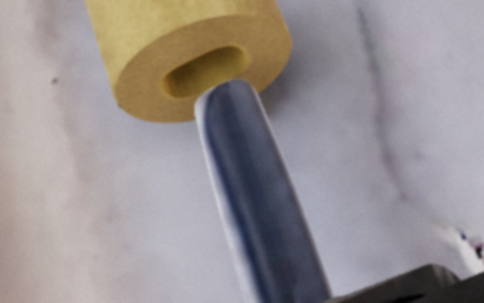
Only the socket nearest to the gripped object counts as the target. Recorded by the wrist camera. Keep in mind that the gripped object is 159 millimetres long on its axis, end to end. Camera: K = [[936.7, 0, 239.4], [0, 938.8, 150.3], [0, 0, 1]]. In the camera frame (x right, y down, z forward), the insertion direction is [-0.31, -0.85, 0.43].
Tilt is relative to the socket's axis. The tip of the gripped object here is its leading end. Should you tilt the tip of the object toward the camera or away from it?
toward

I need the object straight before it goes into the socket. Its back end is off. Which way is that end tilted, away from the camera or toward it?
Toward the camera.

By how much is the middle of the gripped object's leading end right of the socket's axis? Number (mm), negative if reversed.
+2

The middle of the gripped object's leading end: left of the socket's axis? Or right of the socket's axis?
right

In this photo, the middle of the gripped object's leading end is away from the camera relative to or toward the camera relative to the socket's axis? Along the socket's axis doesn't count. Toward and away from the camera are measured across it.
toward
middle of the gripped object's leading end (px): (221, 89)
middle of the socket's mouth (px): (204, 72)
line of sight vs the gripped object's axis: 50°
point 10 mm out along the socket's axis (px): (219, 114)
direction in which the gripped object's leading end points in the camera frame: [-0.25, -0.76, 0.59]
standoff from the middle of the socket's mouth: 6 mm
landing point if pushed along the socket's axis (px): (212, 63)
